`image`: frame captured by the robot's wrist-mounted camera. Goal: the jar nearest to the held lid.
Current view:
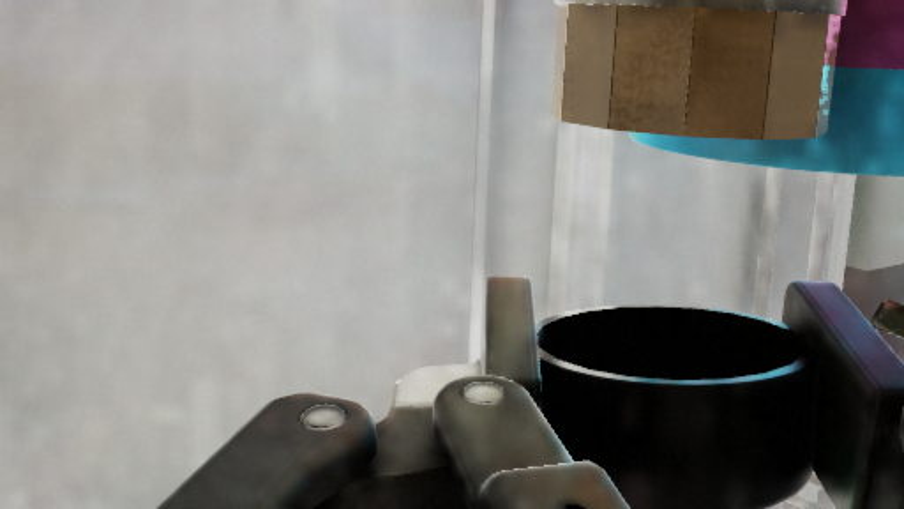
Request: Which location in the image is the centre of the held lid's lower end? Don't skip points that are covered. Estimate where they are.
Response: (667, 338)
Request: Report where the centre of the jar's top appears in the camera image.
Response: (686, 124)
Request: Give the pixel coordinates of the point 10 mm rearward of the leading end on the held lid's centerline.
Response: (665, 402)
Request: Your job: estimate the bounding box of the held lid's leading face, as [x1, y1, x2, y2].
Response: [522, 303, 820, 384]
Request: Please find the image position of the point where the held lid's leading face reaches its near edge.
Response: (662, 384)
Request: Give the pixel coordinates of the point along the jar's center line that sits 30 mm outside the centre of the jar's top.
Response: (667, 327)
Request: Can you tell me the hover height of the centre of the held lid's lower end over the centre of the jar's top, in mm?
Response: 32.3
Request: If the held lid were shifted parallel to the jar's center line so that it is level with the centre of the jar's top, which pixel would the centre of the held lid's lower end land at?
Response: (687, 123)
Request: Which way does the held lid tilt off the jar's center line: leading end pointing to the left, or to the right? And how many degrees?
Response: 4° left
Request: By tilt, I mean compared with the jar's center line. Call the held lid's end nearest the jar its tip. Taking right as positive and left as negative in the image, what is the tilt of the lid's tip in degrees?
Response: -4°
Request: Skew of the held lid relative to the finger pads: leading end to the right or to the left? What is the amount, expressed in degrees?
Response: 2° left
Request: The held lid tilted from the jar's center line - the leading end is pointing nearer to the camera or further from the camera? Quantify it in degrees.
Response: 1° further
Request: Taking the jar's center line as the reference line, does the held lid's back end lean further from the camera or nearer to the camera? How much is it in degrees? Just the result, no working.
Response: 1° nearer
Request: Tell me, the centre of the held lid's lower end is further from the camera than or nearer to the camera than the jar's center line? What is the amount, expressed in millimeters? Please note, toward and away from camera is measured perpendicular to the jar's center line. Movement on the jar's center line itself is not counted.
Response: Hard to tell from this view: somewhere between 7.0 mm nearer and 4.0 mm further. A closer look or another angle would help.
